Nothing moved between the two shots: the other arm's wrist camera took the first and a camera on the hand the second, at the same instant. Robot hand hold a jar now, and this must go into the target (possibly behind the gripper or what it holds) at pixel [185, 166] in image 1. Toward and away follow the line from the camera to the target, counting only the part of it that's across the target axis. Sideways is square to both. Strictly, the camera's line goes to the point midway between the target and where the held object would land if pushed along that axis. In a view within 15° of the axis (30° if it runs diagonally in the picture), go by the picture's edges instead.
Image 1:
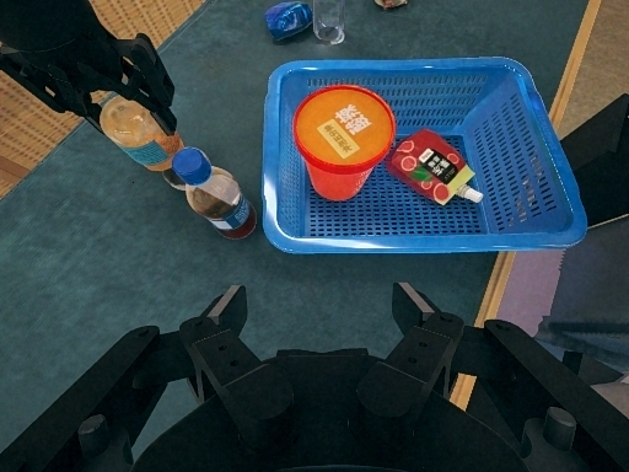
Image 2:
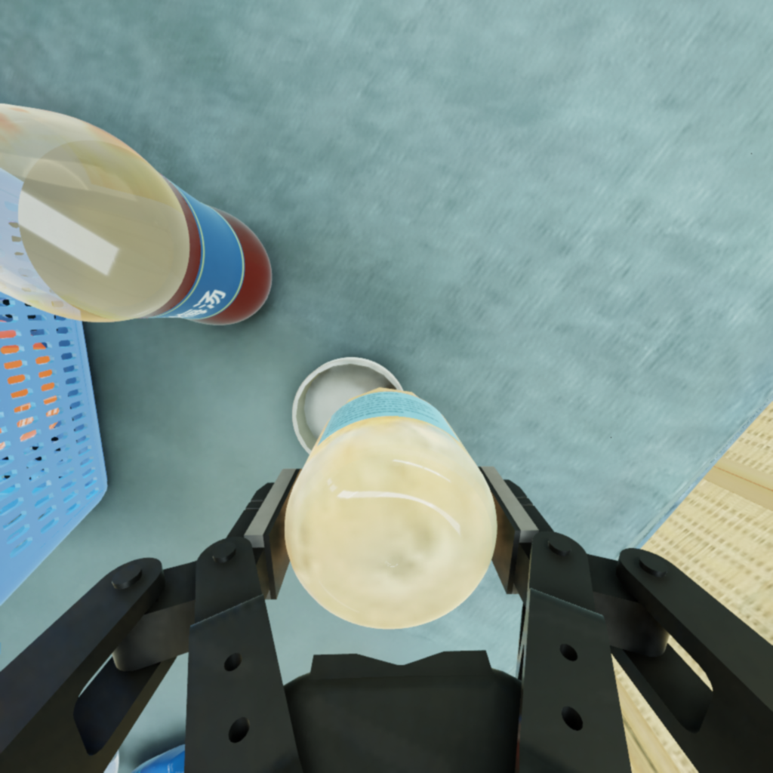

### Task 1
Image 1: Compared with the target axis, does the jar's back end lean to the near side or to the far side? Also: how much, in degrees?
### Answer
far side, 0.6°

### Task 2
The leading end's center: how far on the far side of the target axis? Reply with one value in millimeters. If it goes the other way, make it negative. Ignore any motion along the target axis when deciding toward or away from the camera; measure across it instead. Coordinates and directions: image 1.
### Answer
19.7

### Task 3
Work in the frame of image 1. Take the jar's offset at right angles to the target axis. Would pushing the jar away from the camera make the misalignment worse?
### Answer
Yes
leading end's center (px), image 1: (162,152)
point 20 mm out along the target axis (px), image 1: (178,158)
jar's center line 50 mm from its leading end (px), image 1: (138,126)
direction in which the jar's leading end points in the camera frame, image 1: [0.02, 0.32, 0.95]
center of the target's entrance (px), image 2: (350,417)
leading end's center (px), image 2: (386,446)
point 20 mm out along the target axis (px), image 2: (346,429)
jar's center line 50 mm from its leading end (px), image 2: (389,501)
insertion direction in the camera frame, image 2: [-0.02, -0.20, 0.98]
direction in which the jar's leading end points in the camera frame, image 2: [-0.02, -0.21, 0.98]
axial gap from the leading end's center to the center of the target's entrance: 24.4 mm
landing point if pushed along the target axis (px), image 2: (385,430)
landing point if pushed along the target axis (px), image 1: (172,162)

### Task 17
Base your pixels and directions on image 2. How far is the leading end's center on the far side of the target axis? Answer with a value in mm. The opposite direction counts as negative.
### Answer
5.2

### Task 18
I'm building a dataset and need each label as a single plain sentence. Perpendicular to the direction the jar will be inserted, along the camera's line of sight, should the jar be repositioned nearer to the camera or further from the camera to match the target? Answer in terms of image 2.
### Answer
It should be repositioned nearer to the camera.
